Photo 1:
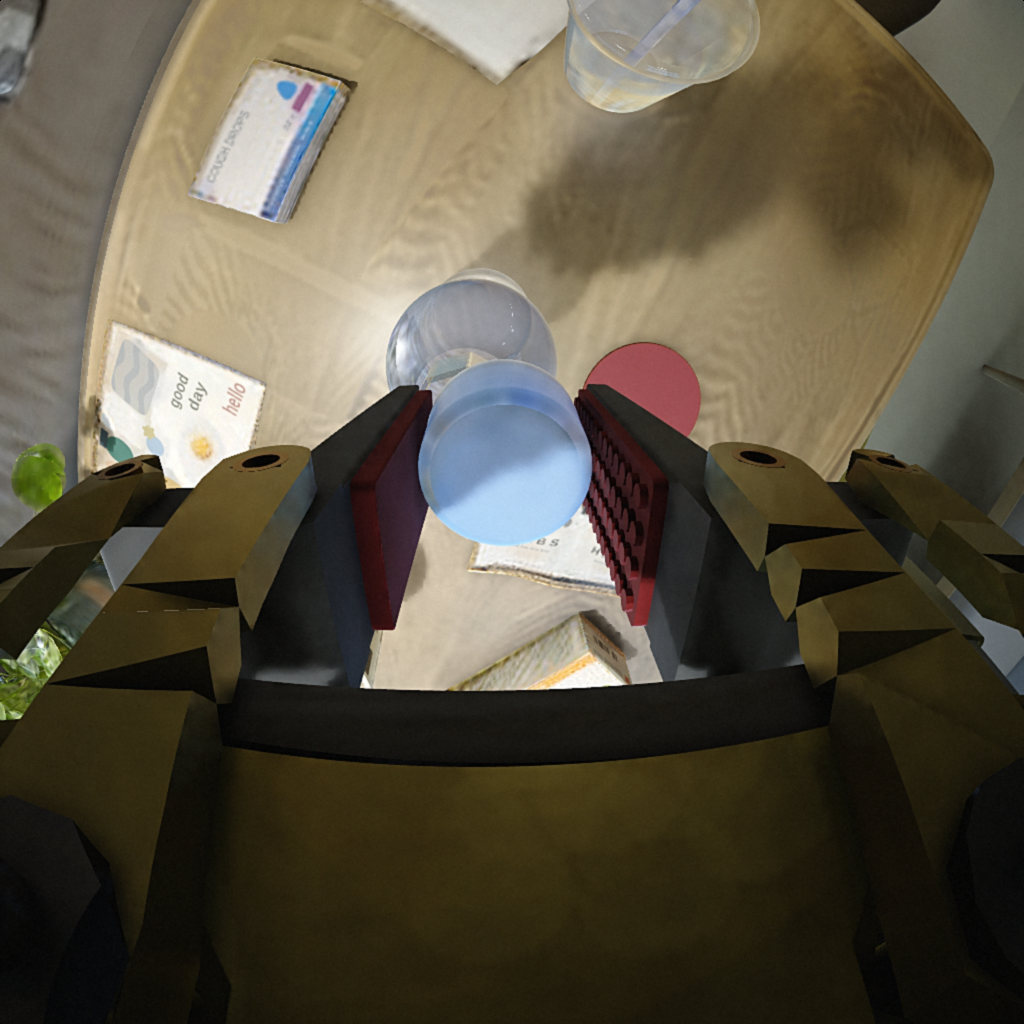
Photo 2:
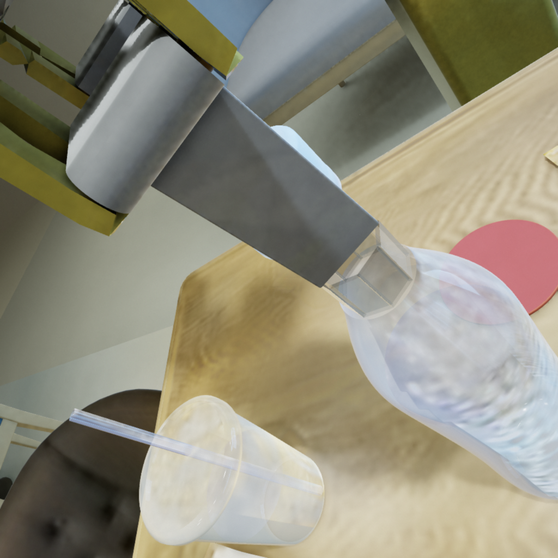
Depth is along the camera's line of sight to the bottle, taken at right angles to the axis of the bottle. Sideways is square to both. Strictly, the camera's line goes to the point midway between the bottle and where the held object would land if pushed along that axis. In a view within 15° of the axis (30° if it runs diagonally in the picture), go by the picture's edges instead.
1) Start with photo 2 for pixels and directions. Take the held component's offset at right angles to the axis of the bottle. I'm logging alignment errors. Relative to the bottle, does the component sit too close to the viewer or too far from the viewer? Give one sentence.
It sits too far from the viewer.
